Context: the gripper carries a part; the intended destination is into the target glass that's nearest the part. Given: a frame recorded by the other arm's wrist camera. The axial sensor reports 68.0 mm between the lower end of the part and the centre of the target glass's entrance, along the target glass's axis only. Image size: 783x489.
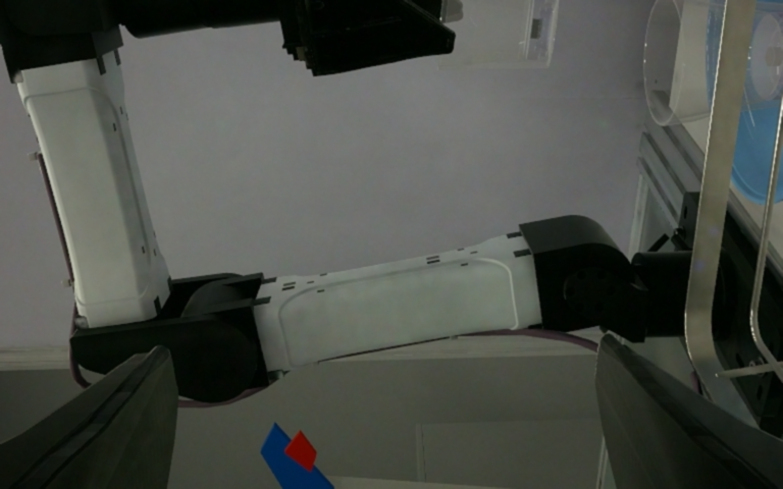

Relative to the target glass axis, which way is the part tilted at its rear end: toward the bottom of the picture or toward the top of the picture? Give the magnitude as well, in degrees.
7° up

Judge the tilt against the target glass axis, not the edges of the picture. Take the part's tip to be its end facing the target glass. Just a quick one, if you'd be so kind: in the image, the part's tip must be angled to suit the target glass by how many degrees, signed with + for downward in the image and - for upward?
-7°

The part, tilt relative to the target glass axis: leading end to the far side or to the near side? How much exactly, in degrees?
7° to the near side

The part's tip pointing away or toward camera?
toward
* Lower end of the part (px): [553, 30]
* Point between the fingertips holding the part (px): [455, 10]
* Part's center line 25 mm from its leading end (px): [513, 26]
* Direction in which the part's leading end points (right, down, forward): [0.99, 0.12, -0.09]
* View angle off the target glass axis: 73°
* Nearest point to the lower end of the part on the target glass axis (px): [553, 63]
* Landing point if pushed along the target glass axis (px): [663, 26]
